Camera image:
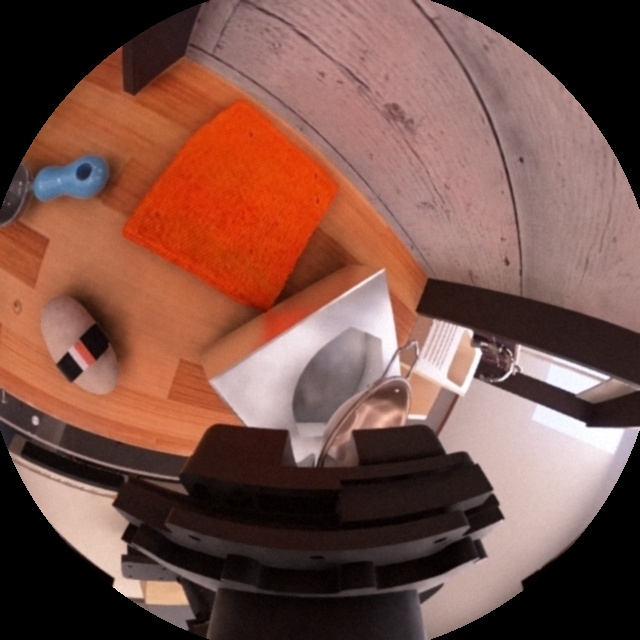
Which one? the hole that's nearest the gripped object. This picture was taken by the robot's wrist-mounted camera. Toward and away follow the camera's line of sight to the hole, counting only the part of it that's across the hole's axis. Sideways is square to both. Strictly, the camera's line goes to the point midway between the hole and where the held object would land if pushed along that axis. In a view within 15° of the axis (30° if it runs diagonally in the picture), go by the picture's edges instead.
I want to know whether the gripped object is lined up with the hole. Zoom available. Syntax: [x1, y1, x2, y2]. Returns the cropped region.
[240, 240, 520, 520]
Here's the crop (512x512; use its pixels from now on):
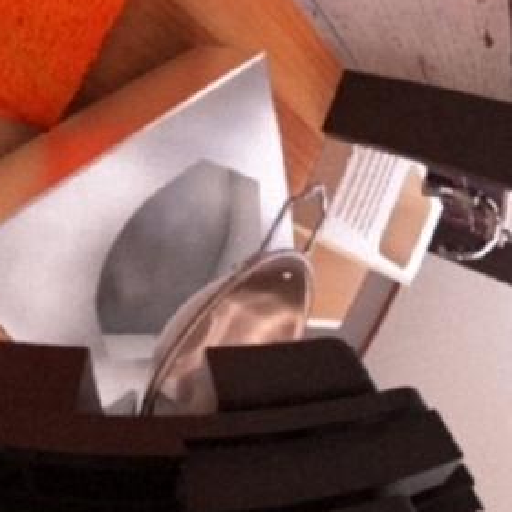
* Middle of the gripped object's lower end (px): (189, 334)
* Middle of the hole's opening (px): (189, 269)
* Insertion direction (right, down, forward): [-0.58, -0.24, 0.78]
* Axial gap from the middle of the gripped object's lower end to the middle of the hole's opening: 0.38 cm
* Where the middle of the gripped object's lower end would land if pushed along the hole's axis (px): (184, 329)
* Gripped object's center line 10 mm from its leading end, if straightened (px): (205, 346)

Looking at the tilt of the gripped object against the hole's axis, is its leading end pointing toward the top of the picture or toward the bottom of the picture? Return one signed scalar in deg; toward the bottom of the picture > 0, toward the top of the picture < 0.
3.8

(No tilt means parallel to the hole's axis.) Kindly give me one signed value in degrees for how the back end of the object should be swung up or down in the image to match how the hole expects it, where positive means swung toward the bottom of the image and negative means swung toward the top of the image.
+3.8°

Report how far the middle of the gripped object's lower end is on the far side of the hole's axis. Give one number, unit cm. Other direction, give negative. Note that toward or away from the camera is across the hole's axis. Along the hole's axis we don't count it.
2.38

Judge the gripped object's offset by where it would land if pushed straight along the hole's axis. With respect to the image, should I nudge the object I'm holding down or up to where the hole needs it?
up

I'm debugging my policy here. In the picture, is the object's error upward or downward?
Downward
